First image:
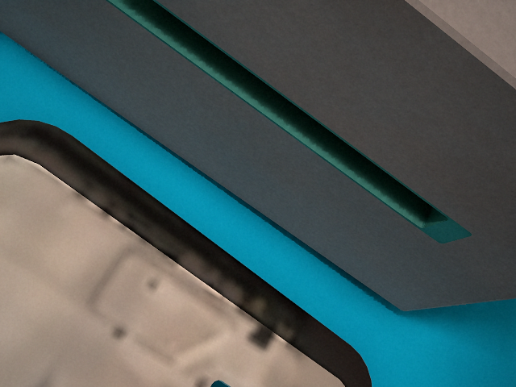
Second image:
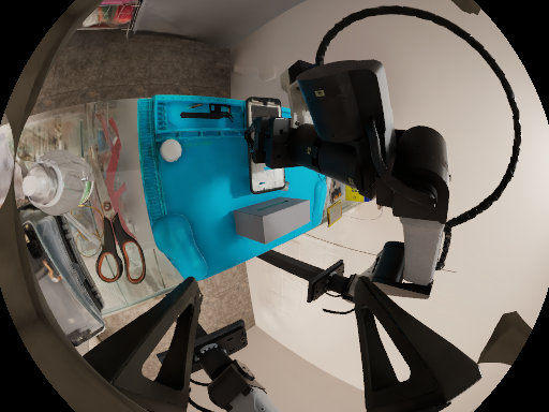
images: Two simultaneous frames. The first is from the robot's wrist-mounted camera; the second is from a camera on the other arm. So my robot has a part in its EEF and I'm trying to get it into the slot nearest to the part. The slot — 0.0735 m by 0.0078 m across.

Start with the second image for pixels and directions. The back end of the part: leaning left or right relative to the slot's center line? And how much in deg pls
0°

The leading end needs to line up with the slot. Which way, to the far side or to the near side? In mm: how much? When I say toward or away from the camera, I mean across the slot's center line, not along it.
2.4 mm to the far side

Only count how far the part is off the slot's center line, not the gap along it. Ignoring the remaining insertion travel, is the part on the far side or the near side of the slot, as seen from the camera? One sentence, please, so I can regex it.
It is on the near side.

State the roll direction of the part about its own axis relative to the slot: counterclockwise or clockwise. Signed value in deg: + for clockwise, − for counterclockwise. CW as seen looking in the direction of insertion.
10

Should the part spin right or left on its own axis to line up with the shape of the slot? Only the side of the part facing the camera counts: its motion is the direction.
Right
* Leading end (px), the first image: (217, 252)

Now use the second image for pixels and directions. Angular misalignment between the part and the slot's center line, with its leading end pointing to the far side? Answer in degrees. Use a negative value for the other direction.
1

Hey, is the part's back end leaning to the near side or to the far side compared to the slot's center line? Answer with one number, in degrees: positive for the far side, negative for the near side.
-1
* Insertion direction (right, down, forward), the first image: [0.47, -0.78, 0.41]
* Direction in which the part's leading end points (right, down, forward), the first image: [0.47, -0.78, 0.42]
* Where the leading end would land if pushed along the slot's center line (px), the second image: (270, 205)
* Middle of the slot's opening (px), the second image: (274, 205)

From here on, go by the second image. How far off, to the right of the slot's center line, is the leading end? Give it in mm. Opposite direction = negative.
-7.3

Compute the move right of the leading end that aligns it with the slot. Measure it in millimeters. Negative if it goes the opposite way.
7.3
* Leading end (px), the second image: (268, 191)
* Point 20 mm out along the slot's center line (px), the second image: (273, 194)
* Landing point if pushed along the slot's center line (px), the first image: (291, 132)
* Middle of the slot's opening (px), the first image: (266, 101)
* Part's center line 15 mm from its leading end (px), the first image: (165, 338)
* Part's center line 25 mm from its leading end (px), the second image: (267, 177)

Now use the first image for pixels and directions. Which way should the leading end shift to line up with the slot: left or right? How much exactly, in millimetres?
6.4 mm left
